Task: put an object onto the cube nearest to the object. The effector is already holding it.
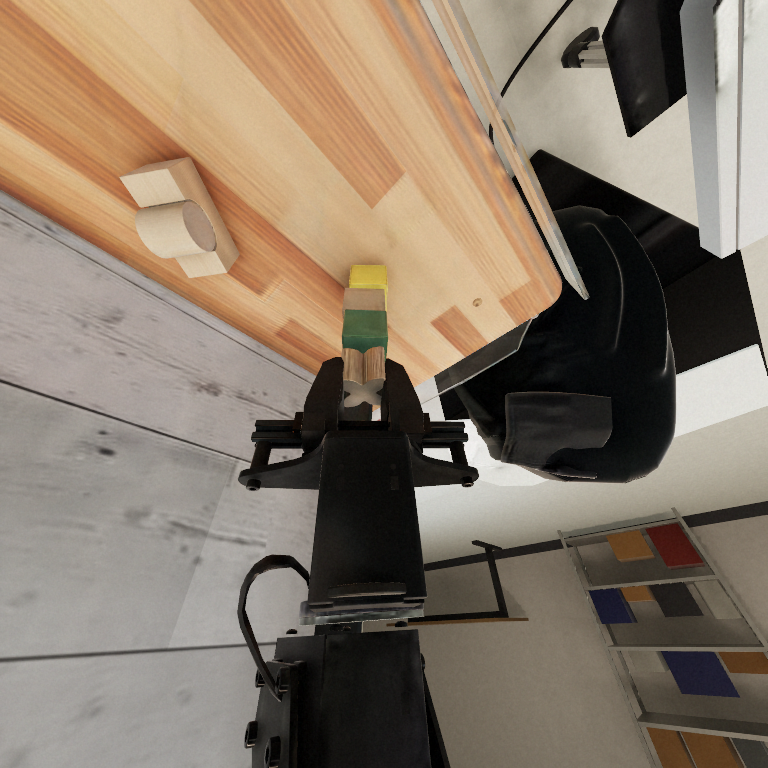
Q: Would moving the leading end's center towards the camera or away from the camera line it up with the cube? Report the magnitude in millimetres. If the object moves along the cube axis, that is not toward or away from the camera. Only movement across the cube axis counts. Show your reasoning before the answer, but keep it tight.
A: Leading end at (364, 361), cube at (364, 353)
Gap along the axis ≈ 13.2 mm
Pushed straight on, it lands at (364, 347)
Its miss has a component of 6.6 px towards the camera
Scale that way ≈ 1.17 px/mm
Offset = 6.6 / 1.17 = 5.6 mm
So: away, 5.6 mm
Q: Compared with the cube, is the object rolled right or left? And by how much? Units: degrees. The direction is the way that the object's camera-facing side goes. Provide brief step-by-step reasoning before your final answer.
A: Across its leading end, its midline runs from (343, 362) to (384, 360)
Matched to the cube, that would run from (343, 361) to (384, 362)
So it's rolled about 6° left
So: left, 6°
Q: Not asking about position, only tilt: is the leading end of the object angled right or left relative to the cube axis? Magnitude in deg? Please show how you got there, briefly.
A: Leading end at (364, 361)
20 mm back along its center line: (363, 387)
If it were straight, that would be at (363, 387)
The difference has a component of 0.1 px right
At about 1.81 px/mm, that's 0.1 / 1.81 = 0.1 mm
Its tail end leans asin(0.1 / 20) = 0° that way
So: 0°
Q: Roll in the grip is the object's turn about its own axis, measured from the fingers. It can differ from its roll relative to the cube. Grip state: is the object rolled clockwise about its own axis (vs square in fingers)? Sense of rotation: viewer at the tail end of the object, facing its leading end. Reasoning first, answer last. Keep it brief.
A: Across its leading end, its midline runs from (343, 362) to (384, 360)
Square in the fingers, that would run from (343, 361) to (384, 362)
So it's rolled about 7° counterclockwise
So: no
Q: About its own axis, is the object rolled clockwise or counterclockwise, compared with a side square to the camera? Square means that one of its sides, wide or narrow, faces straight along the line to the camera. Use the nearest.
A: counterclockwise
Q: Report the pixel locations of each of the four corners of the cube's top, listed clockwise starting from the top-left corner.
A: (341, 335), (388, 336), (385, 370), (343, 369)
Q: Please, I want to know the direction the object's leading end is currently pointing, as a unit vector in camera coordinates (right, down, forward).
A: [-0.03, -0.76, 0.65]
